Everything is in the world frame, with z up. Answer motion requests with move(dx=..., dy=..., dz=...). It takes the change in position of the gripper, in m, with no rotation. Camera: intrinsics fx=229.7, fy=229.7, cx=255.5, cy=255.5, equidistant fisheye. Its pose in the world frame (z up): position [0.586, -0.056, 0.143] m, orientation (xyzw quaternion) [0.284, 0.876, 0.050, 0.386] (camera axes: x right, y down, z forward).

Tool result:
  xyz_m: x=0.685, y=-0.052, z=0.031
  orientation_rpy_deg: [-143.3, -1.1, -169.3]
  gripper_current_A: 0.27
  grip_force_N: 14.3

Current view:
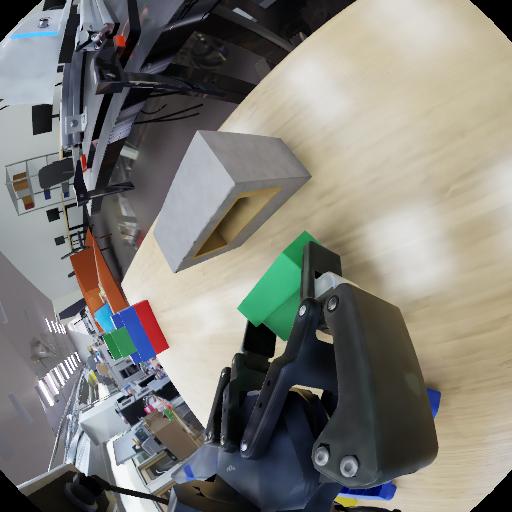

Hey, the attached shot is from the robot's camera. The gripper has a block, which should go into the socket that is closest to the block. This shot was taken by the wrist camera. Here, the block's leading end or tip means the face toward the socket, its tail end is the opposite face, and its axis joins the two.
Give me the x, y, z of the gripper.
x=0.685, y=-0.052, z=0.031
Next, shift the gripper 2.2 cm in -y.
move(dx=0.000, dy=-0.022, dz=0.000)
